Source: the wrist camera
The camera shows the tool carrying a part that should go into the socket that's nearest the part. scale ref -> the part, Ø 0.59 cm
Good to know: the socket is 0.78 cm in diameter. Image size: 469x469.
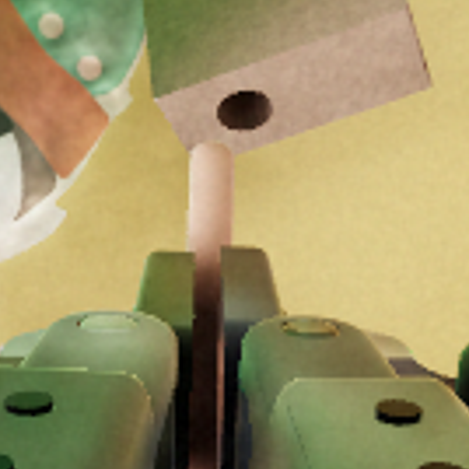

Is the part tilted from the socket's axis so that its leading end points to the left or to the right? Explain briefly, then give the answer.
Leading end at (213, 146)
30 mm back along its center line: (205, 356)
If it were straight, that would be at (240, 330)
The difference has a component of 39.7 px to the left
At about 8.26 px/mm, that's 39.7 / 8.26 = 4.8 mm
Its rear end leans asin(4.8 / 30) = 9° that way, so its leading end points to the right
=> Right

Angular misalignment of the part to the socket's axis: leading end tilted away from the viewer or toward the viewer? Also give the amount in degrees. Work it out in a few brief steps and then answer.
If it were straight, the part would be seen about 47° from end-on
It's seen about 59° from end-on
Its rear end leans 59 - 47 = 12° away from the viewer, so its leading end points toward the viewer
=> Toward, 12°
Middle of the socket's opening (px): (245, 111)
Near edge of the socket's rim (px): (242, 90)
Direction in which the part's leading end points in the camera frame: [0.01, -0.91, 0.41]
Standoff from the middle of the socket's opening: 6.0 mm
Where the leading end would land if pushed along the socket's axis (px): (208, 115)
